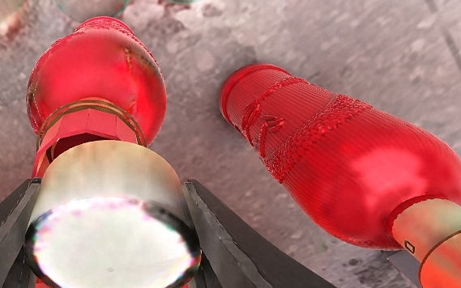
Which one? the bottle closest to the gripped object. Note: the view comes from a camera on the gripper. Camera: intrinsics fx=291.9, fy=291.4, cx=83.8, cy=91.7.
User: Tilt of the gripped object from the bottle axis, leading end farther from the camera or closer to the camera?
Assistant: Closer

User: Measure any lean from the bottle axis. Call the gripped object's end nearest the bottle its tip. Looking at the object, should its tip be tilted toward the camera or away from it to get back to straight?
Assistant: away

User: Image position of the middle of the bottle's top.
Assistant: (87, 180)

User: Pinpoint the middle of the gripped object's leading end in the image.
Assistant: (109, 194)

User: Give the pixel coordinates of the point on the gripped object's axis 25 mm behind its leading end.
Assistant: (109, 270)

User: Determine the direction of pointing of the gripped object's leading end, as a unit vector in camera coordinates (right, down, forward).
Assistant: [0.08, -0.47, 0.88]

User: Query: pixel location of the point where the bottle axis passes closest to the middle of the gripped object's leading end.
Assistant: (86, 192)

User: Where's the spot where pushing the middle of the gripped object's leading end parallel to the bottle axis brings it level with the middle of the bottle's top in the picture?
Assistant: (109, 182)
